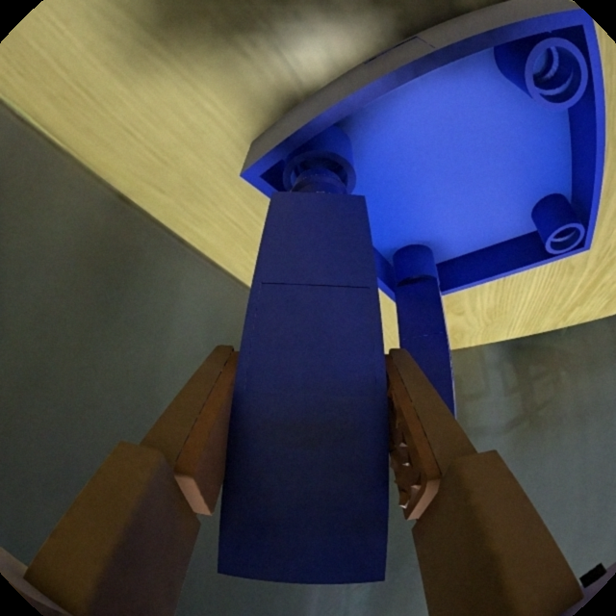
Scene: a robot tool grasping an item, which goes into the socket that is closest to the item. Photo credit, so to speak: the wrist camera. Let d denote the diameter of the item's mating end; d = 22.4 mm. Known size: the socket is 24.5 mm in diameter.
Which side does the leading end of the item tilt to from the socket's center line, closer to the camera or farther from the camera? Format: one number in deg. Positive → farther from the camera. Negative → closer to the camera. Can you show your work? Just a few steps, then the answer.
If it were straight, the item would be seen about 40° from end-on
It's seen about 34° from end-on
Its rear end leans 40 - 34 = 6° closer to the camera, so its leading end points farther from the camera
Final answer: 6
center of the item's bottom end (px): [318, 187]
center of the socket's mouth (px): [319, 180]
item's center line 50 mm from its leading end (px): [314, 283]
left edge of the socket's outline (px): [290, 179]
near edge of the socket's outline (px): [320, 157]
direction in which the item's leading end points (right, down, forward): [0.05, -0.85, 0.53]
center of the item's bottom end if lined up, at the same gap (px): [319, 188]
